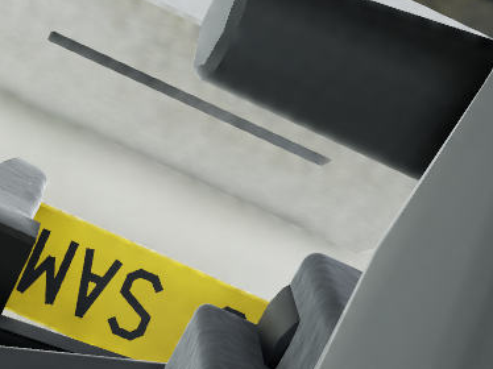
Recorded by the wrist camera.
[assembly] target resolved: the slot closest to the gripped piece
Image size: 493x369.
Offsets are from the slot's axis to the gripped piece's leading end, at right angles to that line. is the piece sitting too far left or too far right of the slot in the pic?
too far right
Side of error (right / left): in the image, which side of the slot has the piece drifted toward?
Right
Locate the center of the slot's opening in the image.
x=189, y=99
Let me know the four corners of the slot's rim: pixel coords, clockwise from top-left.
x=51, y=30, x=333, y=160, x=321, y=166, x=47, y=39
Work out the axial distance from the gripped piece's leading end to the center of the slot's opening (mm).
26.1 mm
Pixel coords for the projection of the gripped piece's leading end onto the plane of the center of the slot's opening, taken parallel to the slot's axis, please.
x=232, y=115
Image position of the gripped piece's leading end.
x=177, y=261
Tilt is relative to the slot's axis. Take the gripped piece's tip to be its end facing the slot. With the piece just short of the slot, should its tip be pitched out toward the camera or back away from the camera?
Back away from the camera
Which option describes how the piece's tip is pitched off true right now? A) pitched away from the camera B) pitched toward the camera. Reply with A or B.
B
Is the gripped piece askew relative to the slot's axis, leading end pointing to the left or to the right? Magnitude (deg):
Right, 2°
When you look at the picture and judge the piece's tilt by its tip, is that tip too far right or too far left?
The tip is too far right.
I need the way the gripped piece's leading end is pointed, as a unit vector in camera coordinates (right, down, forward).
[0.40, -0.91, 0.05]
